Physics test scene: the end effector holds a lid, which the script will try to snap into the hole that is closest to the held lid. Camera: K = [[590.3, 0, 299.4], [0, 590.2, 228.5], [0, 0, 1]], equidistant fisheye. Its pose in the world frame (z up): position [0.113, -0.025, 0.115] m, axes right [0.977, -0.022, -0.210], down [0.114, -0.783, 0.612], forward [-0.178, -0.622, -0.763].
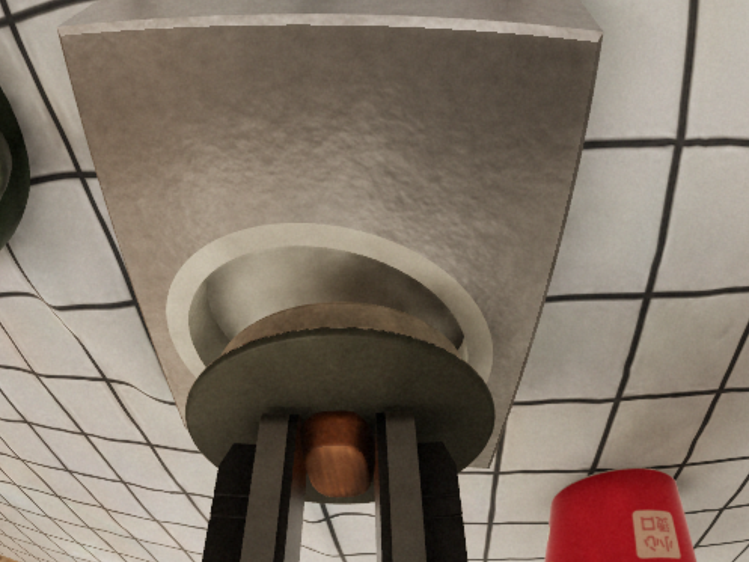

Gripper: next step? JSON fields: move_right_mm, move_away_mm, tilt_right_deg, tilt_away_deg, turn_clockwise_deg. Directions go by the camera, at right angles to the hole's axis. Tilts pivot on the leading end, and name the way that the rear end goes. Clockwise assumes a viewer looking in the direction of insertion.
{"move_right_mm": -5.0, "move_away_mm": 0.5, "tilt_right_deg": -8, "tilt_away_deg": 2, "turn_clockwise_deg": 0}

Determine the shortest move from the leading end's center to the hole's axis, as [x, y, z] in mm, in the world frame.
[-5.0, 0.1, 0.0]

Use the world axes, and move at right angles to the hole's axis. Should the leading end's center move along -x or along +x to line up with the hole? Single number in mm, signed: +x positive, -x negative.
-5.0

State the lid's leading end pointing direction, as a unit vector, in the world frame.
[-0.15, -0.02, -0.99]

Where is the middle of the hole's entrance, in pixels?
[323, 356]

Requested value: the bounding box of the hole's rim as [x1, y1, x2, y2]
[188, 246, 467, 433]

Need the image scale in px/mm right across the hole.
4.6

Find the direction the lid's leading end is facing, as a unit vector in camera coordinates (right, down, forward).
[0.06, -0.61, 0.79]

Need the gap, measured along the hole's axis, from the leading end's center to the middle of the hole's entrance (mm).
7.6 mm

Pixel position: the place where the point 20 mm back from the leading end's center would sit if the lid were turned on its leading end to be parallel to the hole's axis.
[322, 470]

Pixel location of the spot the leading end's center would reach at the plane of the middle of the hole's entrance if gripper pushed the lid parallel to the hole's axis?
[346, 359]
